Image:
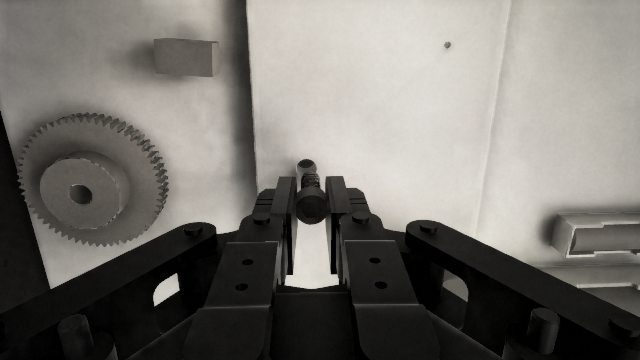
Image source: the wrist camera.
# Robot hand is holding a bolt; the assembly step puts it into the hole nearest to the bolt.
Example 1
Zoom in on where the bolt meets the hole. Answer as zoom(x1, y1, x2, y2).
zoom(250, 140, 350, 240)
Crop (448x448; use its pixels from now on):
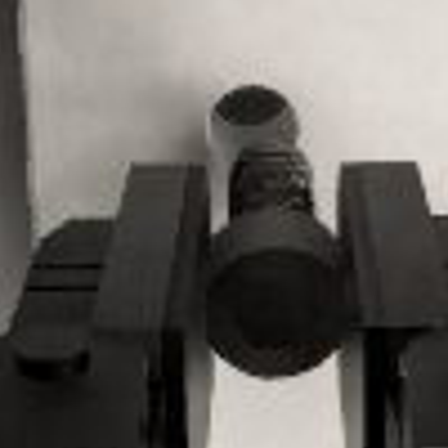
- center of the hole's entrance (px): [252, 129]
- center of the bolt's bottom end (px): [271, 177]
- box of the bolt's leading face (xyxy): [228, 138, 313, 216]
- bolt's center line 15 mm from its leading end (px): [273, 245]
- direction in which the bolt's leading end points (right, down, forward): [-0.04, -0.41, 0.91]
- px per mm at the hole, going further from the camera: 9.4
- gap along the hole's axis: 5.7 mm
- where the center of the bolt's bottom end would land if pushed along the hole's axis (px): [269, 157]
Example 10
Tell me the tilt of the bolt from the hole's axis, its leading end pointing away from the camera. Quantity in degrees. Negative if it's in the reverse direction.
-3
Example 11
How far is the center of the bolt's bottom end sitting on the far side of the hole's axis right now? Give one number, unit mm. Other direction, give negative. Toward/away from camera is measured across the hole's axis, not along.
3.1
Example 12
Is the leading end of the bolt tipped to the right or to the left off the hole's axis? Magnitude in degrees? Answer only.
1° right
